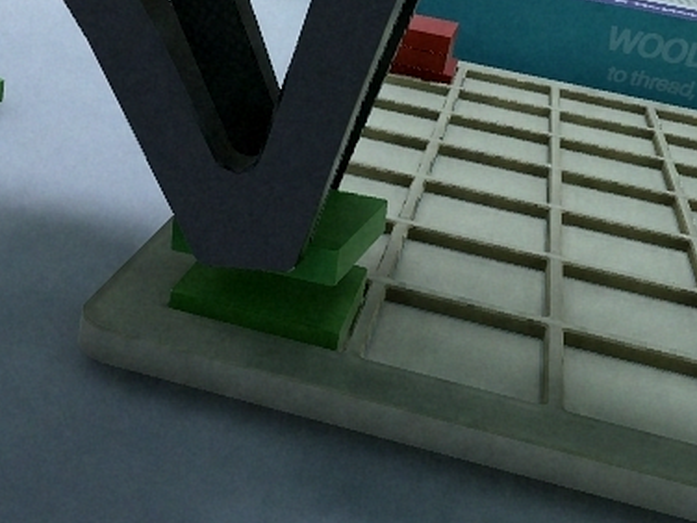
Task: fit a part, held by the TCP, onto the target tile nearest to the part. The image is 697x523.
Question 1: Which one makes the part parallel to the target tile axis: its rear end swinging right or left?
Right
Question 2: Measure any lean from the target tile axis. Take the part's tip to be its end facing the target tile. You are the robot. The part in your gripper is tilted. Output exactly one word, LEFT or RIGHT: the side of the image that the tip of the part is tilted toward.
RIGHT
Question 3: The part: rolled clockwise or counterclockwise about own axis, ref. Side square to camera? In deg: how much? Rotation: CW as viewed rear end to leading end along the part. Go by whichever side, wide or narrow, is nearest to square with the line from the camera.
19.6° clockwise
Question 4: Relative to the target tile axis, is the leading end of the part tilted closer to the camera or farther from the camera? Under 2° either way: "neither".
neither
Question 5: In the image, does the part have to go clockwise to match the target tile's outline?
No.
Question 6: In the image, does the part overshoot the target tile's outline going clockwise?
Yes.
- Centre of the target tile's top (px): (275, 278)
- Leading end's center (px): (282, 240)
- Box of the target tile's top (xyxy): [168, 230, 369, 334]
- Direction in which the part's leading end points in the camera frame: [-0.09, 0.97, 0.24]
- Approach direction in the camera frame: [-0.16, 0.95, 0.27]
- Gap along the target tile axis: 6.4 mm
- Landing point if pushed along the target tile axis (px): (275, 279)
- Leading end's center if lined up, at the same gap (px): (281, 239)
